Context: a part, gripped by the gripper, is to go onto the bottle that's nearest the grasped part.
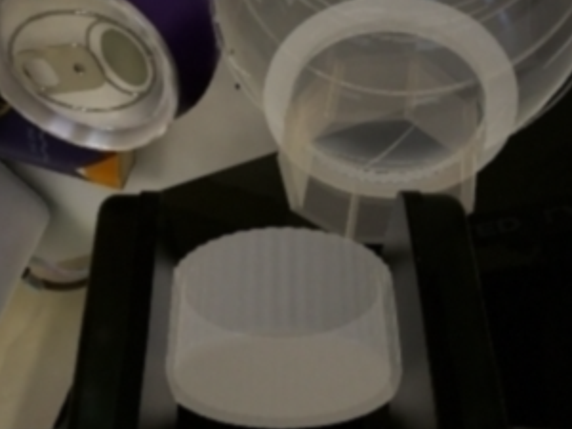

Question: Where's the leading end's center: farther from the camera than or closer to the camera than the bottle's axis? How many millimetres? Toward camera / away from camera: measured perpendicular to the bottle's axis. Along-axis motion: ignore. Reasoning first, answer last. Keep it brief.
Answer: Leading end at (280, 293), bottle at (376, 185)
Gap along the axis ≈ 7.9 mm
Pushed straight on, it lands at (291, 245)
Its miss has a component of 73.4 px farther from the camera
Scale that way ≈ 5.0 px/mm
Offset = 73.4 / 5.0 = 14.7 mm
So: 14.7 mm farther
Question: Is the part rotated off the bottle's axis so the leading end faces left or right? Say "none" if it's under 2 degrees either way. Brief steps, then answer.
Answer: Leading end at (280, 293)
10 mm back along its center line: (281, 363)
If it were straight, that would be at (266, 361)
The difference has a component of 15.6 px right
At about 8.2 px/mm, that's 15.6 / 8.2 = 1.9 mm
Its back end leans asin(1.9 / 10) = 11° that way, so its leading end points left
So: Left
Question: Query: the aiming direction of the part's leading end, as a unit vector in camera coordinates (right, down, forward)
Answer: [0.01, -0.82, 0.57]
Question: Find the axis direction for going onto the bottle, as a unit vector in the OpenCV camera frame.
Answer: [0.20, -0.79, 0.57]
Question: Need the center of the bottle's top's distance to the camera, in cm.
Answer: 7.6 cm
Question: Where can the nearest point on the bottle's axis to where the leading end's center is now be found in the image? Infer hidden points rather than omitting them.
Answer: (369, 237)
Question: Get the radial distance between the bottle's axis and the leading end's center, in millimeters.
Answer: 17.3
